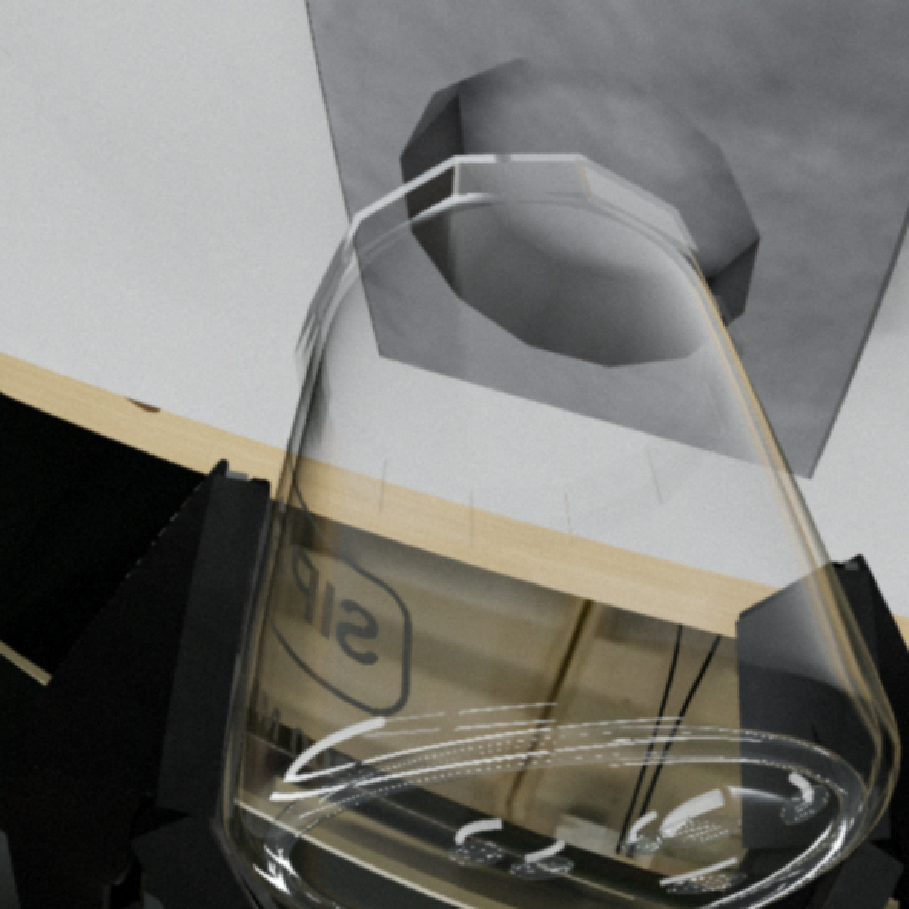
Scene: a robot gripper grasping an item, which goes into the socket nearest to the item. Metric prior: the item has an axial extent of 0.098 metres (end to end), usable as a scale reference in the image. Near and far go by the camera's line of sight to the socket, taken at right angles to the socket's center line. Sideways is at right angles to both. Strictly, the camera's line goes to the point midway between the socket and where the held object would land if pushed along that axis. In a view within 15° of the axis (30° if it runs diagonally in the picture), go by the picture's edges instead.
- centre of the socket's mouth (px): [569, 231]
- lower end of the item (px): [516, 344]
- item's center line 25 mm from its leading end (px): [525, 431]
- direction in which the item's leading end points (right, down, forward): [-0.08, -0.59, 0.81]
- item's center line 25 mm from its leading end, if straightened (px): [460, 448]
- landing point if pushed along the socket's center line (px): [568, 250]
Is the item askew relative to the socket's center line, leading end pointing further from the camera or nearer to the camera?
further
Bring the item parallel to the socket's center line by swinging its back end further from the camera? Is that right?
yes
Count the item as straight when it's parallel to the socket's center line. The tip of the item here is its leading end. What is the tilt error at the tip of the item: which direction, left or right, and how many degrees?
Left, 18°
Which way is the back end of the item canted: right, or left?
It's canted right.
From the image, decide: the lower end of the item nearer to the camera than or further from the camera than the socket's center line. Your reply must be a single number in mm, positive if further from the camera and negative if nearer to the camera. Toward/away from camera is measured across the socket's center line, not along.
5
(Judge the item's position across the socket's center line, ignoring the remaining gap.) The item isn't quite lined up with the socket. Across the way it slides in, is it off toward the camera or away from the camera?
away
